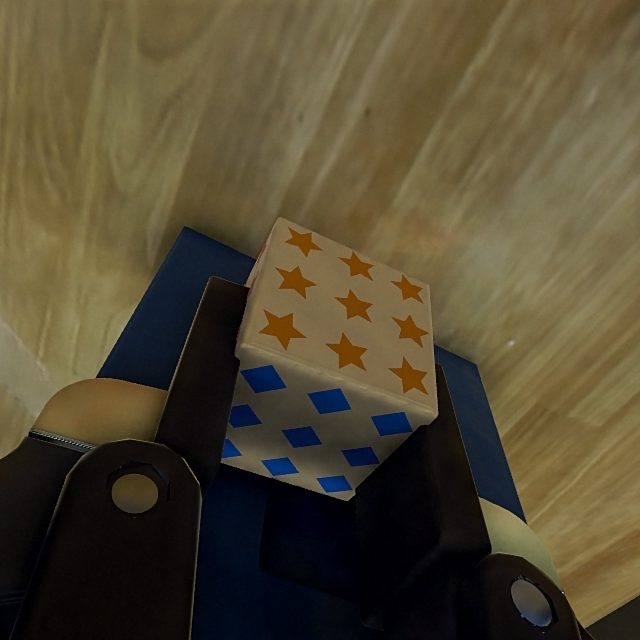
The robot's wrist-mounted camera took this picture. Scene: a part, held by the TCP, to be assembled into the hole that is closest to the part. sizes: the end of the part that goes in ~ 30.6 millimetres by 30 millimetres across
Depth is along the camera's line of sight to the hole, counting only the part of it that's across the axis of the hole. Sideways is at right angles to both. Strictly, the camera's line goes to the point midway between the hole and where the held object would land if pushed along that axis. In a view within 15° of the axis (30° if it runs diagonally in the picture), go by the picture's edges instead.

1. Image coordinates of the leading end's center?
[280, 410]

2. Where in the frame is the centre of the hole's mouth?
[345, 515]

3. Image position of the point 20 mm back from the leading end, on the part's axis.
[325, 348]

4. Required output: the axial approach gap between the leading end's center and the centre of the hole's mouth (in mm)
8.9

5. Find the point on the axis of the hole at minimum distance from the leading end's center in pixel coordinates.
[370, 490]

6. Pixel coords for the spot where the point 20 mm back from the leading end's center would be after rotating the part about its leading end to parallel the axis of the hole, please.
[330, 337]

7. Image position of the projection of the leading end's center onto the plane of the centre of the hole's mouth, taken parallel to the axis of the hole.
[261, 438]

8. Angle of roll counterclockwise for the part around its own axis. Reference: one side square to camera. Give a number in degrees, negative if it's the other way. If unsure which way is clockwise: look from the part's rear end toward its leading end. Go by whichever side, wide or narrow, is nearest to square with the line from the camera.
+21

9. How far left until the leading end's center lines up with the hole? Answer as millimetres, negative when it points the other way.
-22.0

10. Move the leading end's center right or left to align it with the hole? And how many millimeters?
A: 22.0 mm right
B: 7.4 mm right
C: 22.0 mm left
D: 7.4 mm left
A

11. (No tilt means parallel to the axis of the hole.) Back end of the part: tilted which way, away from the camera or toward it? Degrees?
Toward the camera, 9°
